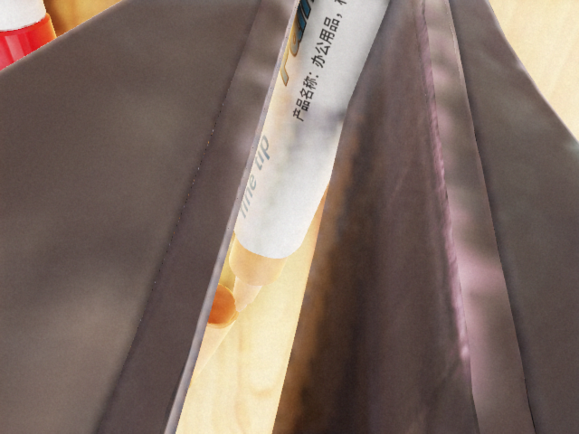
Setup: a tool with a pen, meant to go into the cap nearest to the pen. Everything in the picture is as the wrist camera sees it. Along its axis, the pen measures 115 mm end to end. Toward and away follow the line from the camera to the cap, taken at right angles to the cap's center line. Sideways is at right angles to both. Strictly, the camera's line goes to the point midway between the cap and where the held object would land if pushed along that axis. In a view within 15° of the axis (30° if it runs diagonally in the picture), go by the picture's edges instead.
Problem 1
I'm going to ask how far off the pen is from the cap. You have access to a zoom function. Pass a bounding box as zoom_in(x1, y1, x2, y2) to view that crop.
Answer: zoom_in(160, 180, 360, 380)
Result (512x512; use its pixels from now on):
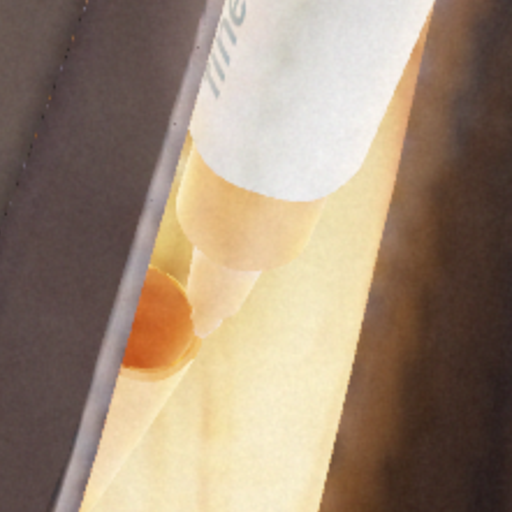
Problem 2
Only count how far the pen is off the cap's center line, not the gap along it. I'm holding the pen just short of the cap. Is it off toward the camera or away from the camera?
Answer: It's off toward the camera.
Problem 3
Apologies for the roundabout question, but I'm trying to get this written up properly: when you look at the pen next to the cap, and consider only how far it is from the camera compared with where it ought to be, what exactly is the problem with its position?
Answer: It's too close to the camera
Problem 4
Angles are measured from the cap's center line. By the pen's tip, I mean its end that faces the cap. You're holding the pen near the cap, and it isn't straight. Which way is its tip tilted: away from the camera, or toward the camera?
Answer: away
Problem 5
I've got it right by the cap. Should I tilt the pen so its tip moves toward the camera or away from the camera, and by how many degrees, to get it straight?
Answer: Tip toward the camera, 6°
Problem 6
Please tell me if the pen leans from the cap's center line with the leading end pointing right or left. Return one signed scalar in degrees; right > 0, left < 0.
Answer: +8
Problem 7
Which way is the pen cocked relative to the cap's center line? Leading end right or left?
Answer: Right
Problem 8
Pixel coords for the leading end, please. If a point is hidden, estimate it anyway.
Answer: (200, 332)
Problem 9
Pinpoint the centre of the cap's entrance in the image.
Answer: (132, 313)
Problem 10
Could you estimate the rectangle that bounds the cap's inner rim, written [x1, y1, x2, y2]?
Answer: [69, 260, 194, 369]
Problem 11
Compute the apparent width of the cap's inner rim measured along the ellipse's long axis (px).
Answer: 131 px
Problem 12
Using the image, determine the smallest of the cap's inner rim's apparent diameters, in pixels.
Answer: 99 px
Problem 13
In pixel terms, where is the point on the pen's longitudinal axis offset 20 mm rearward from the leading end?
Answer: (260, 170)
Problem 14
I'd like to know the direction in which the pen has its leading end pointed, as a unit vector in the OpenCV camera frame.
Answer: [-0.27, 0.68, 0.69]
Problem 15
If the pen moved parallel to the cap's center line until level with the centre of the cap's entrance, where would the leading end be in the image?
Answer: (179, 366)
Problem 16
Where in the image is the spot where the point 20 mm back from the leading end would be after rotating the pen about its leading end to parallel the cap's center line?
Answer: (305, 170)
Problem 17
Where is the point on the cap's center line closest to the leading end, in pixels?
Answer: (152, 278)
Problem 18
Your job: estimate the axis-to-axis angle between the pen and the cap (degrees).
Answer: 10°
